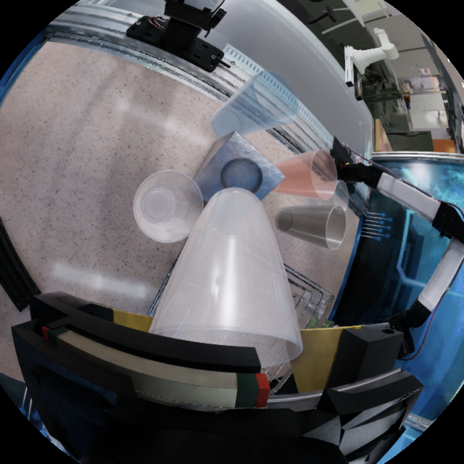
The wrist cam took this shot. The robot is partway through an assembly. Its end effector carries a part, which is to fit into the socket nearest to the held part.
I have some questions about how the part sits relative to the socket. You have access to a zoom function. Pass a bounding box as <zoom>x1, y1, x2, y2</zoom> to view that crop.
<zoom>70, 110, 330, 370</zoom>
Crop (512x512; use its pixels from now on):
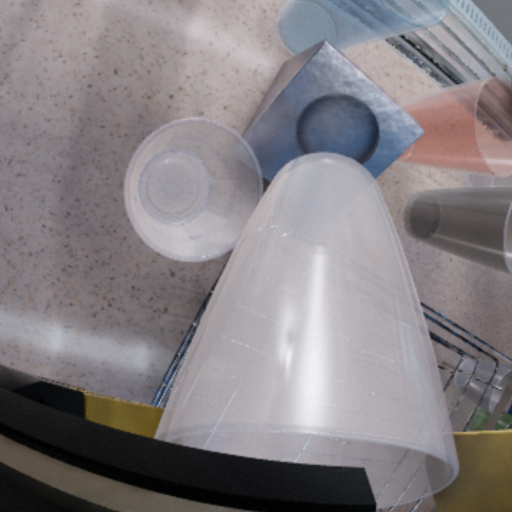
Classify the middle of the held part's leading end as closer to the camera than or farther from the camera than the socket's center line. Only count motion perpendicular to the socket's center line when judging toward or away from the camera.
farther
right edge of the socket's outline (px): [379, 135]
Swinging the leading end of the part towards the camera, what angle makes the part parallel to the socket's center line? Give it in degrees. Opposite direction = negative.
-4
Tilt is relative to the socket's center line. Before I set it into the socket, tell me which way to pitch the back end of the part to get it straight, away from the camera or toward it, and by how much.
Toward the camera by 4°
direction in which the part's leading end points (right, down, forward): [0.05, -0.62, 0.78]
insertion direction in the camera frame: [0.04, -0.57, 0.82]
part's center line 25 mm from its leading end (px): [322, 230]
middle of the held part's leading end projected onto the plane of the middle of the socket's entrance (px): [327, 140]
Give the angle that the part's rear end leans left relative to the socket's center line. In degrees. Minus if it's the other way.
1
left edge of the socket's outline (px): [294, 134]
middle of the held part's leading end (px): [324, 201]
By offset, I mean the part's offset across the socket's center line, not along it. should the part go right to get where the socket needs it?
yes
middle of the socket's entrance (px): [337, 134]
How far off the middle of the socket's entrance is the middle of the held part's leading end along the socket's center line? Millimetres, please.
Can't tell exactly from this far: roughly 90 to 120 mm. A closer look would help.
